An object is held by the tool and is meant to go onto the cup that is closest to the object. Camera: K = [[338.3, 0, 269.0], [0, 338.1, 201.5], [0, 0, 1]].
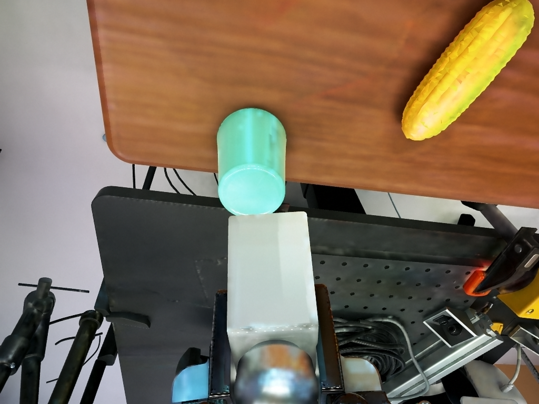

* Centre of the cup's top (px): x=251, y=194
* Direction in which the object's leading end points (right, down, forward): [-0.03, -0.56, 0.83]
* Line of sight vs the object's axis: 41°
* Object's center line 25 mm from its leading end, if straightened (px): x=271, y=283
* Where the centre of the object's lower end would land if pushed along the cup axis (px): x=266, y=193
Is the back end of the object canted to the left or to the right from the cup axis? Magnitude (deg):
1° left
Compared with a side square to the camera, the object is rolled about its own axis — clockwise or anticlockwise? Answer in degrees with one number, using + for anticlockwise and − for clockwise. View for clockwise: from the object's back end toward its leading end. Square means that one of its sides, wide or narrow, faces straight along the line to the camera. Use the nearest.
+1
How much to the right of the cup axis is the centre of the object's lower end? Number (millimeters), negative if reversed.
+8.3
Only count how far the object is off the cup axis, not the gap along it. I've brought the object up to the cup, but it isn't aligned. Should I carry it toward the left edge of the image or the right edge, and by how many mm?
The left edge, 8.3 mm
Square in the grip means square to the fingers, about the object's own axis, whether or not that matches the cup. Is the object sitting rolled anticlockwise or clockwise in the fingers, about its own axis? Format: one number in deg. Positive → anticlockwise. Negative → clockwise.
0
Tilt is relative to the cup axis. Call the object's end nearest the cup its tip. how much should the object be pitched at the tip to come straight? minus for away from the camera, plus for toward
+3°
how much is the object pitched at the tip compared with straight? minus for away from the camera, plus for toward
-3°
